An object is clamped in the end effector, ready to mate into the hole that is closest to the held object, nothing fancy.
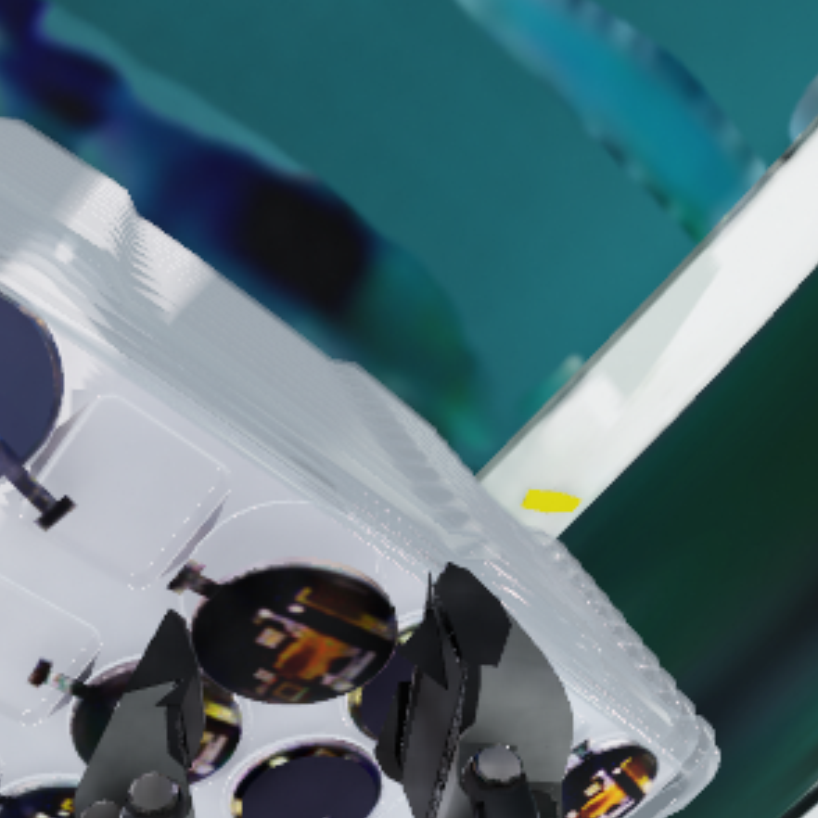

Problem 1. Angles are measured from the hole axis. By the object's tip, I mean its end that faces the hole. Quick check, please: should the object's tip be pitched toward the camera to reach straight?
No

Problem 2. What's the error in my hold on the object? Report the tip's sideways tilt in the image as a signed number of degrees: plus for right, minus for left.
10°

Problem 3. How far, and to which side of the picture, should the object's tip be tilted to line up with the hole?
10° to the left

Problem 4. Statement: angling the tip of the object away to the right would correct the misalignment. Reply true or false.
false
